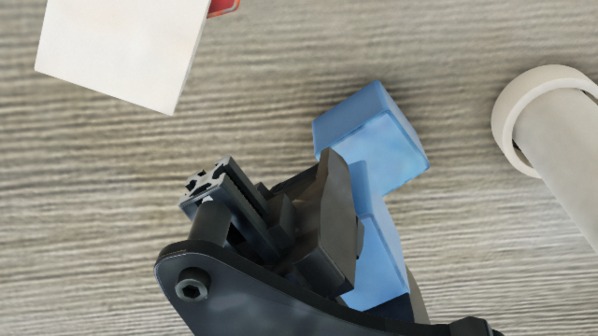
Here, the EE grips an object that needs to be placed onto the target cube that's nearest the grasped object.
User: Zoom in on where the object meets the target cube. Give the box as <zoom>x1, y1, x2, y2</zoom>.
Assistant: <zoom>140, 10, 460, 330</zoom>
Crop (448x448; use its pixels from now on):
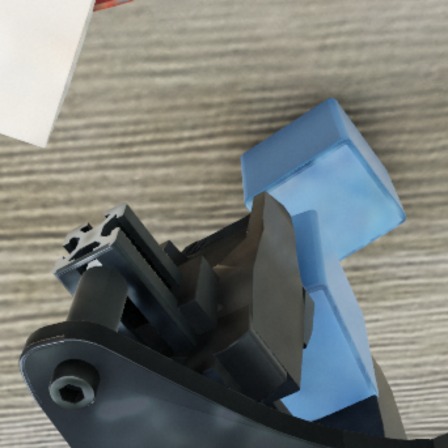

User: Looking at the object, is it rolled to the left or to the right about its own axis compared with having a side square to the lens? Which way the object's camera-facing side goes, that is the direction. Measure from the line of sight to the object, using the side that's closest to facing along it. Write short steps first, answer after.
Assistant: Across its leading end, its midline runs from (206, 307) to (341, 263)
Square to the camera, that would run from (201, 288) to (345, 282)
So it's rolled about 19° to the left
So: left

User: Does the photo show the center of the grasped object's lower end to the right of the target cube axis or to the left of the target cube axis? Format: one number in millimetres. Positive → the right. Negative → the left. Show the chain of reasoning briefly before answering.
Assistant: Leading end at (273, 285), target cube at (326, 212)
Gap along the axis ≈ 38.0 mm
Pushed straight on, it lands at (262, 202)
Its miss has a component of 61.1 px to the left
Scale that way ≈ 4.07 px/mm
Offset = 61.1 / 4.07 = 15.0 mm
So: -15.0

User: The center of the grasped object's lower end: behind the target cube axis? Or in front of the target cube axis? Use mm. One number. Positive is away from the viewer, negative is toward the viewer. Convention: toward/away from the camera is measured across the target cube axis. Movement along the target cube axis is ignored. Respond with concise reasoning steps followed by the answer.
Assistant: Leading end at (273, 285), target cube at (326, 212)
Gap along the axis ≈ 38.0 mm
Pushed straight on, it lands at (262, 202)
Its miss has a component of 22.3 px toward the viewer
Scale that way ≈ 3.57 px/mm
Offset = 22.3 / 3.57 = 6.2 mm
So: -6.2

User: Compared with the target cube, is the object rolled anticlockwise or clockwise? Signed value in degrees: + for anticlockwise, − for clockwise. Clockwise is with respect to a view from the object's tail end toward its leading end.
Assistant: -14

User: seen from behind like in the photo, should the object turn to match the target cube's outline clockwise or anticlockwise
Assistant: anticlockwise
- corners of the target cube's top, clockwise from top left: (242, 203), (347, 134), (410, 221), (307, 283)
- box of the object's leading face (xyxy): [178, 205, 364, 358]
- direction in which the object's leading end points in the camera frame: [0.02, -0.51, 0.86]
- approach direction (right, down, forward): [-0.02, -0.48, 0.88]
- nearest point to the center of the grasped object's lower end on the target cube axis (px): (349, 296)
